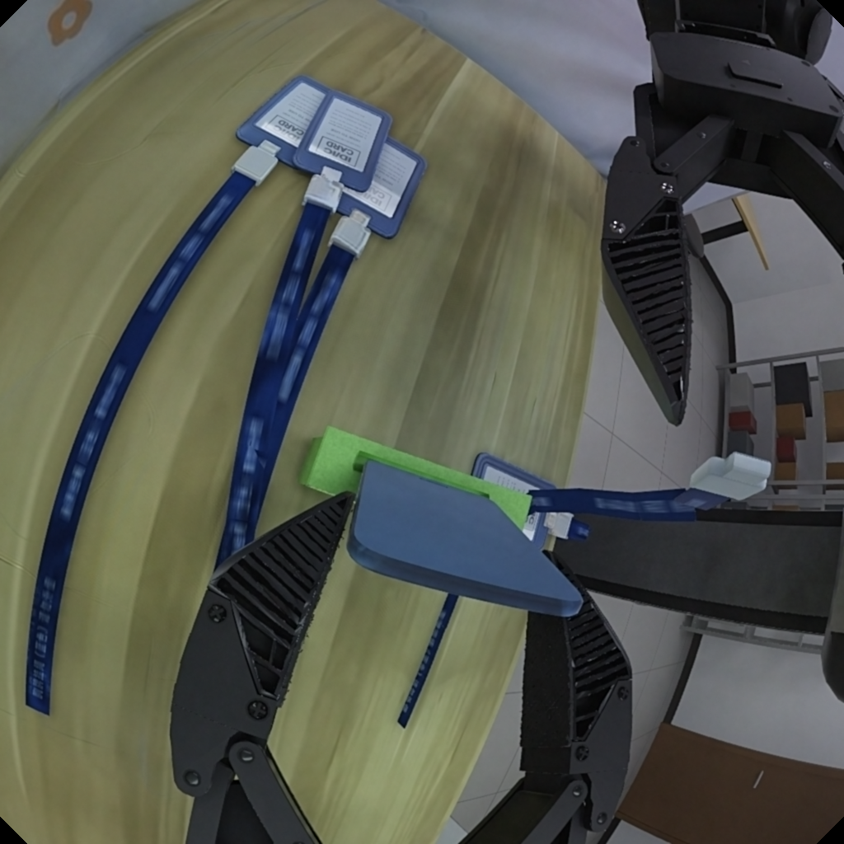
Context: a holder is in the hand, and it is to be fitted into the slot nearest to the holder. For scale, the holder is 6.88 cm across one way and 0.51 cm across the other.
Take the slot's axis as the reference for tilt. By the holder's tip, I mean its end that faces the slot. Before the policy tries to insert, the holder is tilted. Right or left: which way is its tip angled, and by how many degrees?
Right, 6 degrees

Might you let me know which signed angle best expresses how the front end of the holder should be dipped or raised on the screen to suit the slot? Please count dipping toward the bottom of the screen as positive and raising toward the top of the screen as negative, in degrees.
+17°

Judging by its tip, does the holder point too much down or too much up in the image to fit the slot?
up

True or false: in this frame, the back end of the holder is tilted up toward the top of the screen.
False

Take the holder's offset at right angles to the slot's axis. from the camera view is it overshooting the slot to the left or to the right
to the right
